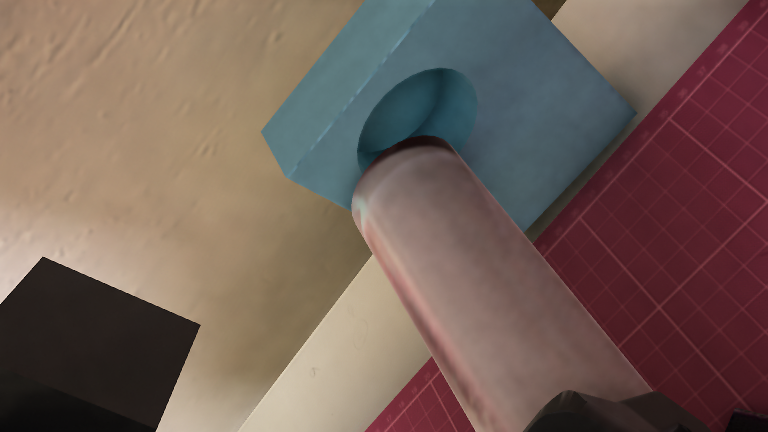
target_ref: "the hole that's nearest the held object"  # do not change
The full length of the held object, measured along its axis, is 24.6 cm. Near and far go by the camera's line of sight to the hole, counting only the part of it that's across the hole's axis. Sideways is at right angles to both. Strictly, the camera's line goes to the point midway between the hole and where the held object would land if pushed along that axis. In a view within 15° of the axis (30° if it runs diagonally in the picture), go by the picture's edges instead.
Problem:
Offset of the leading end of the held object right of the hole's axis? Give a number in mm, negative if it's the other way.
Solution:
-15.4
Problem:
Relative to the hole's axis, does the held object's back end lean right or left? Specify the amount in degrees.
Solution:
1° left
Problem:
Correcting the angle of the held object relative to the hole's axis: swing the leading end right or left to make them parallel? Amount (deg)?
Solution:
1° left
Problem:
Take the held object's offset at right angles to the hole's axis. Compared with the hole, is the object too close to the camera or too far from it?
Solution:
Too far
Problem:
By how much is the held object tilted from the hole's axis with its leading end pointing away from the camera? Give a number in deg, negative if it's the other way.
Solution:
+2
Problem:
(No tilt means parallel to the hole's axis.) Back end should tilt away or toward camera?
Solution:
away
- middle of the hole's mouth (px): (418, 132)
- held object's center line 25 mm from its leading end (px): (434, 230)
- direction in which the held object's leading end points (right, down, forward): [-0.36, -0.58, 0.73]
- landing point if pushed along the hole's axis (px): (404, 186)
